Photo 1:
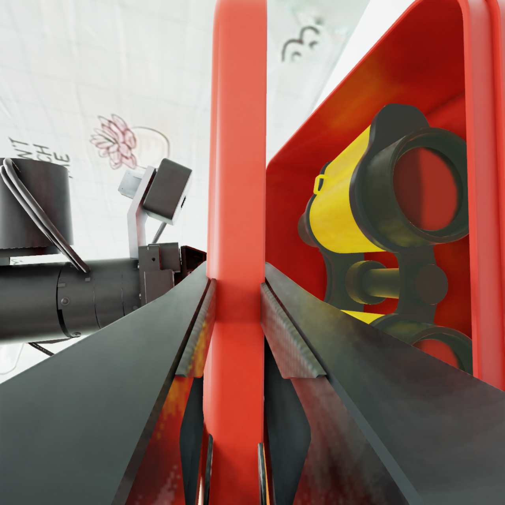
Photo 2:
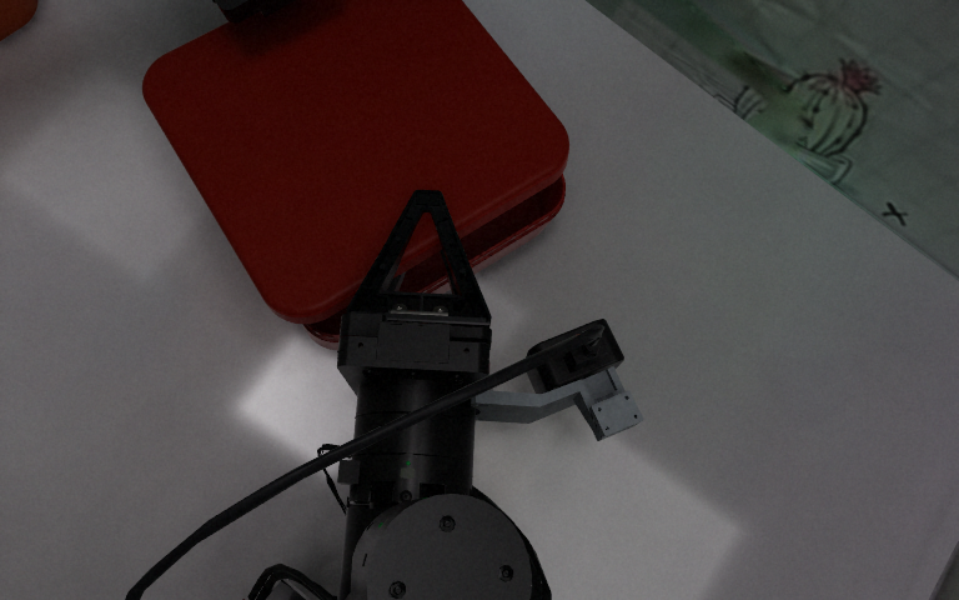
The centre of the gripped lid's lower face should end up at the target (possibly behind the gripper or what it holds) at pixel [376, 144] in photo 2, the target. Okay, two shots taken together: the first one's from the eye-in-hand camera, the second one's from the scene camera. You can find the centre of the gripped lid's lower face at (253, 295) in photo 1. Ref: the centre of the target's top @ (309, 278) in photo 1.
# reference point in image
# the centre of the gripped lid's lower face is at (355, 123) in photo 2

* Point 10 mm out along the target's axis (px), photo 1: (291, 277)
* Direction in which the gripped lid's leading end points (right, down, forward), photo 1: [1.00, 0.01, 0.02]
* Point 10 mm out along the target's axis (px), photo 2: (376, 138)
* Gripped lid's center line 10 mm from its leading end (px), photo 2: (352, 113)
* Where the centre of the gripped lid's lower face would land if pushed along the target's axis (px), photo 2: (355, 140)
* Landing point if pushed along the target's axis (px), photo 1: (302, 296)
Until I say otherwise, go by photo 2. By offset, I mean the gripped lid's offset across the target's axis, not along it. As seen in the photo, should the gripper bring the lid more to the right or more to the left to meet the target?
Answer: It should bring it more to the right.
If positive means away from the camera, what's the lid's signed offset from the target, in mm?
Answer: +1.4 mm
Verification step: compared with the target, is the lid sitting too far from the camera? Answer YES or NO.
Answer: YES
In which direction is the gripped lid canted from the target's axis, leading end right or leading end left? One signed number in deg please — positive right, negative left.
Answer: 9
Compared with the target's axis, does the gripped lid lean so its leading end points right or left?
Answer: Right
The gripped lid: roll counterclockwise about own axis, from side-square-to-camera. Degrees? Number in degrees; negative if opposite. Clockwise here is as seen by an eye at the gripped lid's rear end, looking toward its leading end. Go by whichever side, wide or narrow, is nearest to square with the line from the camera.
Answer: 17
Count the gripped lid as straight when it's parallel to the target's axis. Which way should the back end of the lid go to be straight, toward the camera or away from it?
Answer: Toward the camera, by 12°.
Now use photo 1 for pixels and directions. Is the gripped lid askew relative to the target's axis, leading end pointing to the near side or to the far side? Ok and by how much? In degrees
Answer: Near side, 14°
